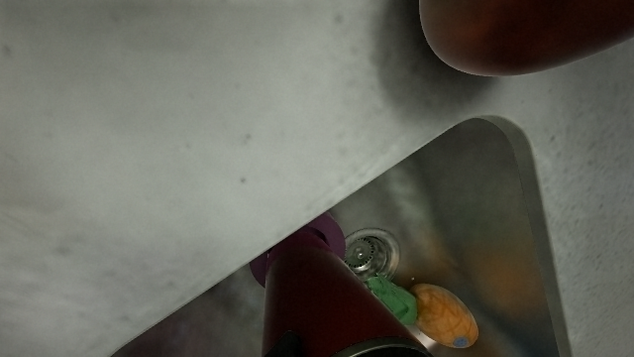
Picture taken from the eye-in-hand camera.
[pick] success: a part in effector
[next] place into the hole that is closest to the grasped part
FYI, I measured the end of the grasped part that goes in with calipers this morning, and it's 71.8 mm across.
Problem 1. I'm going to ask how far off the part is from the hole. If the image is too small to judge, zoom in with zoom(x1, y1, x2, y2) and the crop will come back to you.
zoom(140, 107, 390, 357)
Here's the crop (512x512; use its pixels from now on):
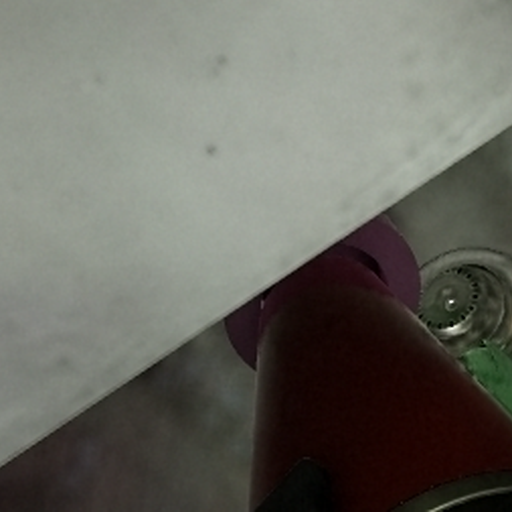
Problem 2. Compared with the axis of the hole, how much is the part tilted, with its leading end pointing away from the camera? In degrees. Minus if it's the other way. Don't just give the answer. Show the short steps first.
If it were straight, the part would be seen about 37° from end-on
It's seen about 32° from end-on
Its rear end leans 37 - 32 = 5° toward the camera, so its leading end points away from the camera
So: 5
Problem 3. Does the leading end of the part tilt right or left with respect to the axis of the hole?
Left
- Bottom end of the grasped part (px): (325, 318)
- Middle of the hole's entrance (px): (327, 302)
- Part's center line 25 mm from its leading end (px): (336, 345)
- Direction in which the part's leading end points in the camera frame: [-0.28, -0.12, 0.95]
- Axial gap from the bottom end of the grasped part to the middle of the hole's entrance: 17.0 mm
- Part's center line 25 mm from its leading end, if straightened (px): (333, 351)
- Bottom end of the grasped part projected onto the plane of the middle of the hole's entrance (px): (321, 299)
